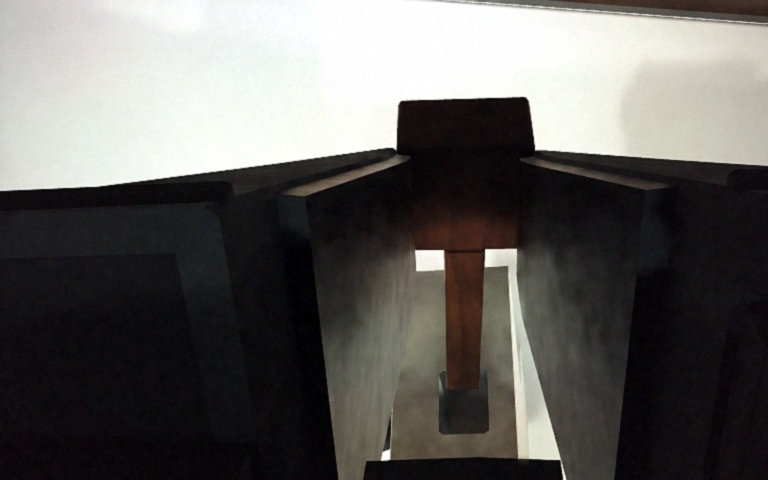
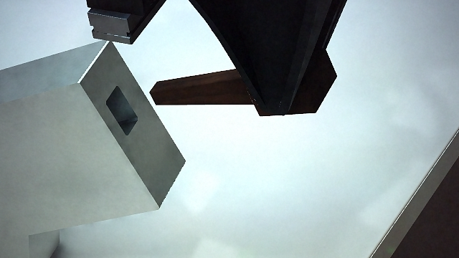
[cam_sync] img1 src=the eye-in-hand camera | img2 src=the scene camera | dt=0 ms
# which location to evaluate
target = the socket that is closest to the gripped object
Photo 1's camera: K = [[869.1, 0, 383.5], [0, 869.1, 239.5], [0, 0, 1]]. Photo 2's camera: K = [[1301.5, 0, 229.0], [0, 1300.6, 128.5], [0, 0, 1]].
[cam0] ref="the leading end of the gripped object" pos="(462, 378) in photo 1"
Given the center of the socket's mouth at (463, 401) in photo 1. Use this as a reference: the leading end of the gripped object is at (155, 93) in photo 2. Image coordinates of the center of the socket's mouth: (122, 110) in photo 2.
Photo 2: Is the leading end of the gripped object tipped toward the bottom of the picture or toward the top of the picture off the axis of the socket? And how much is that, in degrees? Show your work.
Leading end at (155, 93)
50 mm back along its center line: (292, 82)
If it were straight, that would be at (291, 58)
The difference has a component of 23.3 px toward the bottom of the picture
At about 3.41 px/mm, that's 23.3 / 3.41 = 6.8 mm
Its back end leans asin(6.8 / 50) = 8° that way, so its leading end points toward the top of the picture
Final answer: Up, 8 deg

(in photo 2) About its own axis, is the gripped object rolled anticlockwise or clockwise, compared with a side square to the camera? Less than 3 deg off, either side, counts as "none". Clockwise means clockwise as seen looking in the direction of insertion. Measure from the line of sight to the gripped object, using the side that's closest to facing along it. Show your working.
Across its leading end, its midline runs from (152, 86) to (159, 100)
Square to the camera, that would run from (155, 84) to (156, 102)
So it's rolled about 35° anticlockwise
Final answer: Anticlockwise

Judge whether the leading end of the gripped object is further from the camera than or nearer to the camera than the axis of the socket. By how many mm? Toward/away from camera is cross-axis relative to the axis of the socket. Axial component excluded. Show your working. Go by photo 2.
Photo 2: leading end at (155, 93), socket at (122, 110)
Photo 1: leading end at (462, 378), socket at (463, 401)
Let g be the gap along the axis, d the offset away from photo 2's camera, and s the offset downward in photo 2
s ≈ -2.7 mm
In photo 2 it looks 11.5 mm out along the axis: 0.8 g + 0.59 d = 11.5
In photo 1 it looks 0.7 mm across the axis (right is positive): -0.78 d + 0.62 s = 0.7
Solving: g = 16.6 mm, d = -3.0 mm
Final answer: Nearer, 3.0 mm

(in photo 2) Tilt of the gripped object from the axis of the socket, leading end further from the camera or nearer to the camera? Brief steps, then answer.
Leading end at (155, 93)
50 mm back along its center line: (292, 82)
If it were straight, that would be at (291, 58)
The difference has a component of 3.5 px nearer to the camera
At about 1.64 px/mm, that's 3.5 / 1.64 = 2.1 mm
Its back end leans asin(2.1 / 50) = 2° that way, so its leading end points further from the camera
Final answer: Further

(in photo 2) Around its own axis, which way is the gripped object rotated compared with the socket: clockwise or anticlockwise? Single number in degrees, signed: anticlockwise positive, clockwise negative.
1

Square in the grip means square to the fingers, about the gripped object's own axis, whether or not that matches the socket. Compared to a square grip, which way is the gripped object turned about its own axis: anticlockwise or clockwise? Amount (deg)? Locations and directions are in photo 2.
0 deg
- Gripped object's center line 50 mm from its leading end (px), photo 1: (463, 176)
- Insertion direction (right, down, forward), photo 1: [0.17, 0.61, 0.78]
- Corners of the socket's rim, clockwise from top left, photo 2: (117, 84), (138, 118), (127, 137), (105, 102)
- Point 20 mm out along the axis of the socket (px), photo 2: (171, 98)
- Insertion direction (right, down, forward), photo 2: [-0.83, 0.19, 0.53]
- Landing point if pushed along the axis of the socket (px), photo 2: (114, 104)
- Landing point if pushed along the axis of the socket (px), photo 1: (470, 418)

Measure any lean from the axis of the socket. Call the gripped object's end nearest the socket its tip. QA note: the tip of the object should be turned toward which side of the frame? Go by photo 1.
Right

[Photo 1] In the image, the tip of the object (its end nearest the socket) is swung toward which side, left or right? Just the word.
left

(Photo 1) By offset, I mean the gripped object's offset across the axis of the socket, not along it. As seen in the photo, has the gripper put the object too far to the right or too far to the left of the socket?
It has put it too far to the right.
